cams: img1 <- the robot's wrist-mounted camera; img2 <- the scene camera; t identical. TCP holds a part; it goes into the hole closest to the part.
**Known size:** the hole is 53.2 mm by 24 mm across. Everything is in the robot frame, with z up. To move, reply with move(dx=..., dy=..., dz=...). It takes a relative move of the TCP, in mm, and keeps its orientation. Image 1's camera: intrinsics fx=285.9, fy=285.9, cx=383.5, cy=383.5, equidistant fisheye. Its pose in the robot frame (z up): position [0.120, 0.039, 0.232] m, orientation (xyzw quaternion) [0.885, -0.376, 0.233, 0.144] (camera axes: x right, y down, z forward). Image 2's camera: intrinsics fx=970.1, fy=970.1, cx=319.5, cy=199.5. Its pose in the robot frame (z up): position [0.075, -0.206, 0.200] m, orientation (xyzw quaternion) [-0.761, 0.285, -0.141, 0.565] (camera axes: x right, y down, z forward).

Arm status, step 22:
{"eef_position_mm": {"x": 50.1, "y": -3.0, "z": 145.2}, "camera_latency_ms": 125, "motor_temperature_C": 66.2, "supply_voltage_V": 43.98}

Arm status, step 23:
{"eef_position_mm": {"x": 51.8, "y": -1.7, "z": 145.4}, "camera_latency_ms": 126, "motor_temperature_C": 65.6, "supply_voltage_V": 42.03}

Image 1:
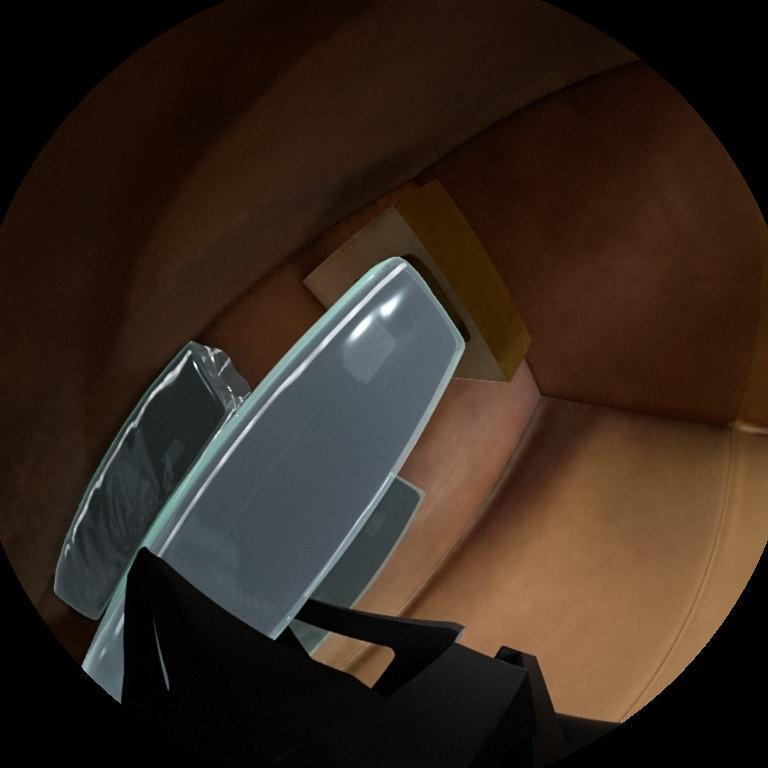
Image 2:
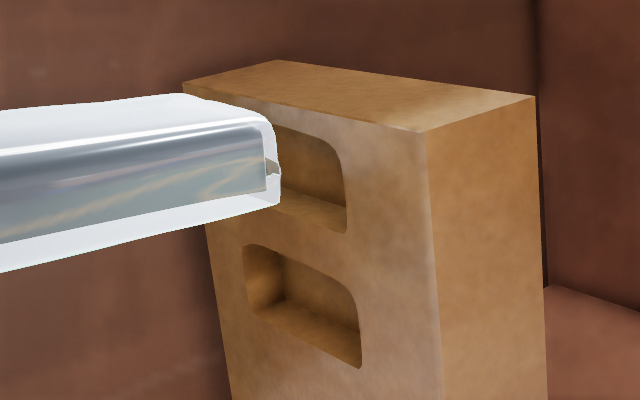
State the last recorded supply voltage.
42.03 V
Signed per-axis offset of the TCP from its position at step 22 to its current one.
{"x": 1.7, "y": 1.3, "z": 0.2}
